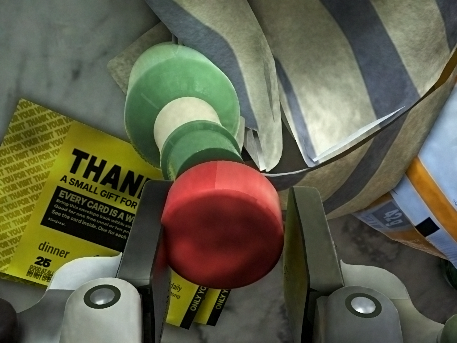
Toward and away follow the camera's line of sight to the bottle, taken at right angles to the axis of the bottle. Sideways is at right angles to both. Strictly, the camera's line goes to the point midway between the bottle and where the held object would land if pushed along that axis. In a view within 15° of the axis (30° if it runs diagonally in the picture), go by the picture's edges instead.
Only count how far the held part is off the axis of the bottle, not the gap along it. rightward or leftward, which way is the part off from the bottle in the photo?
leftward
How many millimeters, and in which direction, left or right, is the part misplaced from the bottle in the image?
1 mm, left
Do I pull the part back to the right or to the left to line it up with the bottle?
right
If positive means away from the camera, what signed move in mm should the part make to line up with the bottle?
+4 mm
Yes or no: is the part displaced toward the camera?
Yes
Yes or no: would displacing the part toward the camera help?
No
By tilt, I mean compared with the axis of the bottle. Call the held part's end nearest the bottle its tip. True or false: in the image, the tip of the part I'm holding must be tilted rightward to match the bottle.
False
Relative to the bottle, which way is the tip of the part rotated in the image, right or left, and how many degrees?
Right, 16 degrees
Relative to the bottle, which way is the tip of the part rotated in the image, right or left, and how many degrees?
Right, 16 degrees
